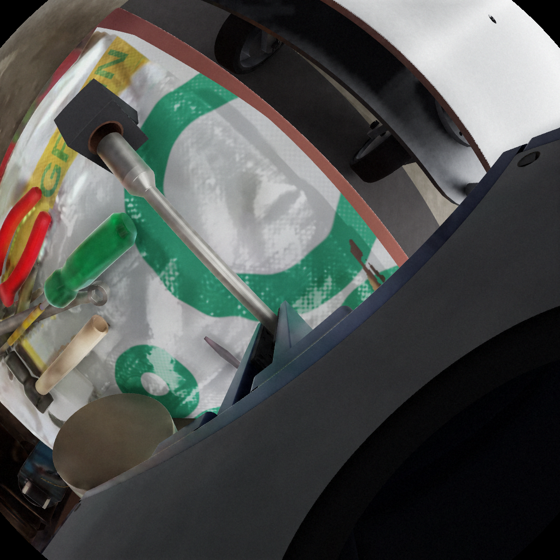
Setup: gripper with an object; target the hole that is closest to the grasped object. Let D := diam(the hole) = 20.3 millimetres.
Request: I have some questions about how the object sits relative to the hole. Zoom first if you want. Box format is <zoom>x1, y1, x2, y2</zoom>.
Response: <zoom>60, 90, 180, 210</zoom>
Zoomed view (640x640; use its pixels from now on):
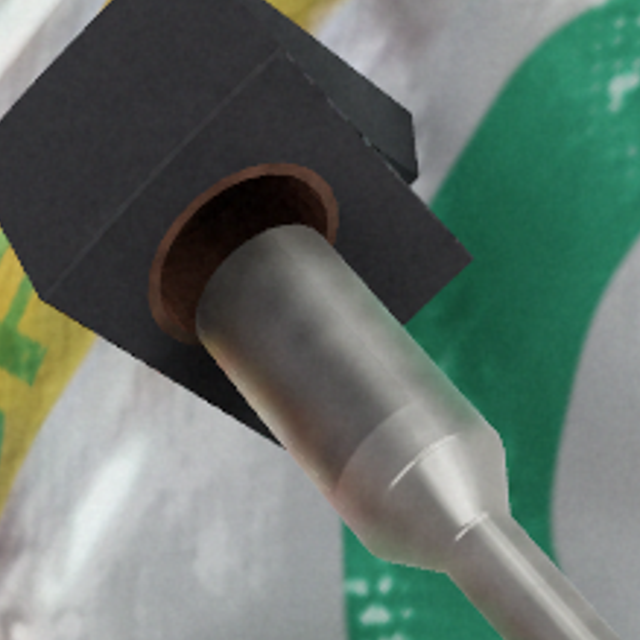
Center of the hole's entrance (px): (244, 256)
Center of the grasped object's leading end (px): (260, 287)
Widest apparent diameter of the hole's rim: 195 px
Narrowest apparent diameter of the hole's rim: 128 px
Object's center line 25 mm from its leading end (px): (375, 425)
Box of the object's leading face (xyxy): [192, 221, 325, 350]
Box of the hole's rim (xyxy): [159, 174, 327, 336]
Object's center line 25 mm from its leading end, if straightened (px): (361, 417)
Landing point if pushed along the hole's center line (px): (250, 274)

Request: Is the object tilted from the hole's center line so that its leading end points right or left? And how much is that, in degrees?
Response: Left, 1.4 degrees

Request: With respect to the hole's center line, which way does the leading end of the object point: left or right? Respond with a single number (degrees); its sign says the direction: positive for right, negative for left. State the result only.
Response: -1.4

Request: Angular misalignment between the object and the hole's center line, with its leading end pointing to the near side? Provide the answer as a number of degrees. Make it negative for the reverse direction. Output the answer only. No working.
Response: 6.2

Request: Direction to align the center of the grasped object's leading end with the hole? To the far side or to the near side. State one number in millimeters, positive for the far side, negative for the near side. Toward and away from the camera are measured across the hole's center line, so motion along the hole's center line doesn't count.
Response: -3

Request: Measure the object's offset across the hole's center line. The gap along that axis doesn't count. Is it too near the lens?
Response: No
